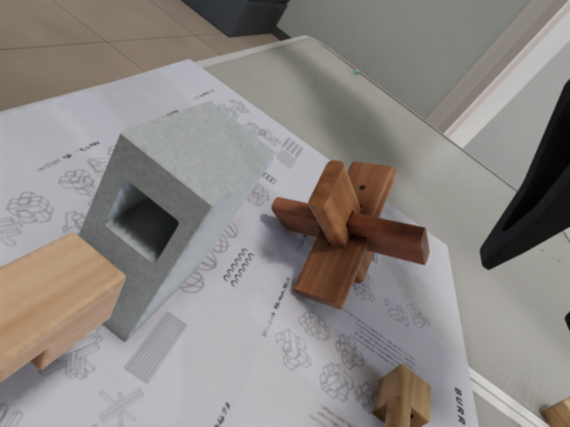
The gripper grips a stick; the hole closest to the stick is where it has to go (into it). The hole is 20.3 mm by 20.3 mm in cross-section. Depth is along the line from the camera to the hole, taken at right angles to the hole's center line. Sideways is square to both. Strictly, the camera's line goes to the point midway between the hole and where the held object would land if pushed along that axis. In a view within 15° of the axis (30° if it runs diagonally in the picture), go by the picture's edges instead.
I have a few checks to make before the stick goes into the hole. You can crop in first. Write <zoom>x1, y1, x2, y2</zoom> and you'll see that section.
<zoom>0, 90, 300, 390</zoom>
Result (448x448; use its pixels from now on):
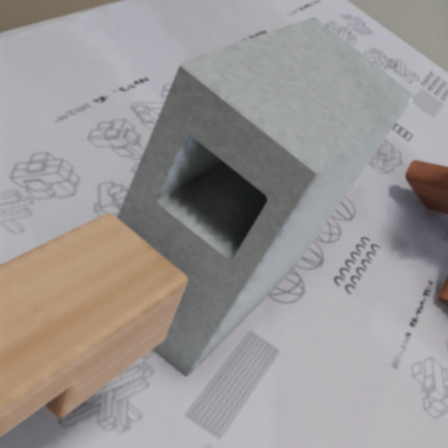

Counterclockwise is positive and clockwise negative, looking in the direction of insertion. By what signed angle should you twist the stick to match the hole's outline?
-4°

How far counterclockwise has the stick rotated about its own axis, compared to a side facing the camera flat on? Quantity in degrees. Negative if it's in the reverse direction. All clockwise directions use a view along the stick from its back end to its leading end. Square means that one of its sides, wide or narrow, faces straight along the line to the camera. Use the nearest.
25

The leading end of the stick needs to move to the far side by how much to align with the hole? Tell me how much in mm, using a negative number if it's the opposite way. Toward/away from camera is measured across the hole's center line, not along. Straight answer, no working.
-3.0

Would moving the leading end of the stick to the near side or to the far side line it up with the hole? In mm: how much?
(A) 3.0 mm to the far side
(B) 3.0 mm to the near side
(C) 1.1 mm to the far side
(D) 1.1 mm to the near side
B

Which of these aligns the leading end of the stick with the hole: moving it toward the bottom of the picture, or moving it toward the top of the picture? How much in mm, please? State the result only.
4.2 mm up

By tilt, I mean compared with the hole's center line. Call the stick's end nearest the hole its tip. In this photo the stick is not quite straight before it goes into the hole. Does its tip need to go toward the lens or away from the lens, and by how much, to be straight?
Away from the lens, 4°

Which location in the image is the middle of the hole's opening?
(209, 199)

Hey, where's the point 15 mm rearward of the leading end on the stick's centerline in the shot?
(62, 325)

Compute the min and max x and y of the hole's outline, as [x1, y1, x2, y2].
[155, 132, 269, 261]

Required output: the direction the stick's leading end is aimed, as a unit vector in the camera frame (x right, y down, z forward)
[0.41, -0.38, 0.83]

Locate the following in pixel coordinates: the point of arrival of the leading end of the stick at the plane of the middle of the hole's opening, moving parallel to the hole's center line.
(214, 222)

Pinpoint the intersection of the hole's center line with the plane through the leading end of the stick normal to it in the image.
(133, 251)

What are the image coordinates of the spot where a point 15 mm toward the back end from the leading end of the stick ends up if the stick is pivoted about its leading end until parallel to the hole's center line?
(68, 328)
